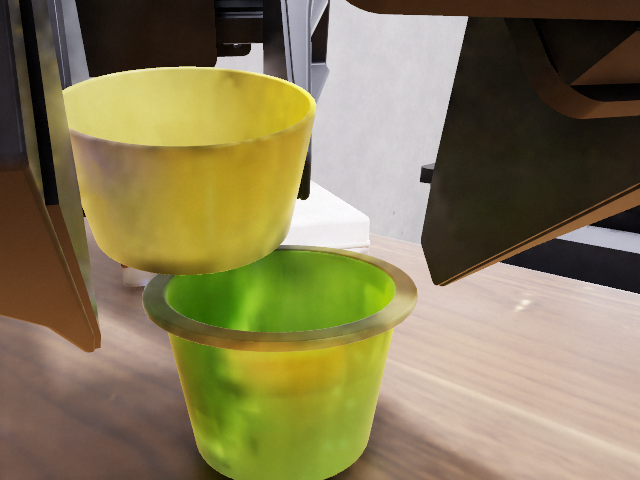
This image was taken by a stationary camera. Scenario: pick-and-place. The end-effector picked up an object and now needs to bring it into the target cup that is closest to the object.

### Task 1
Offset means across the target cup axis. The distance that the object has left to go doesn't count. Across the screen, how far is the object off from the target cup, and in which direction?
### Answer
18.1 mm to the left
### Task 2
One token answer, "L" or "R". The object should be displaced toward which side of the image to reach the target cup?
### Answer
R
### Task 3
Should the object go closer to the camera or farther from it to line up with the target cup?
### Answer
Closer
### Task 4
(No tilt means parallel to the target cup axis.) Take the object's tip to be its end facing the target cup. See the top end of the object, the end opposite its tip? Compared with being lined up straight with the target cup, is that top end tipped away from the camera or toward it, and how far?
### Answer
Toward the camera, 14 degrees.
